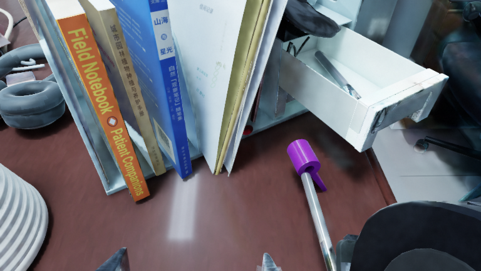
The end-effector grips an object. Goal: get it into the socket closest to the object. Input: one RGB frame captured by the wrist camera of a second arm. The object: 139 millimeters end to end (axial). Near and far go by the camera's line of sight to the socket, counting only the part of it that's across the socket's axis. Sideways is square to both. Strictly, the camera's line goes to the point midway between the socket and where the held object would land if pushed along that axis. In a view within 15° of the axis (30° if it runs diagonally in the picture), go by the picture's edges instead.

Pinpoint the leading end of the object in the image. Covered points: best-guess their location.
(305, 174)
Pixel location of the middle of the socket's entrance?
(309, 169)
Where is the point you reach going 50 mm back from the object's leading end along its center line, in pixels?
(316, 212)
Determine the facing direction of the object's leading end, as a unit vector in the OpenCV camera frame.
[-0.05, -0.60, 0.80]
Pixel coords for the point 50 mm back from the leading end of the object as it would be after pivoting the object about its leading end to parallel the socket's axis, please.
(325, 214)
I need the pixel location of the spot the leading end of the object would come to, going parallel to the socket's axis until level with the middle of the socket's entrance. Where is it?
(303, 171)
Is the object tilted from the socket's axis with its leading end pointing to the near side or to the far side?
Far side
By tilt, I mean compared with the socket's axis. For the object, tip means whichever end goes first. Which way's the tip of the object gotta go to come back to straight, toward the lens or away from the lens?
Toward
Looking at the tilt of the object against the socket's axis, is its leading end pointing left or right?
Right
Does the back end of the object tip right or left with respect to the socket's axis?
Left
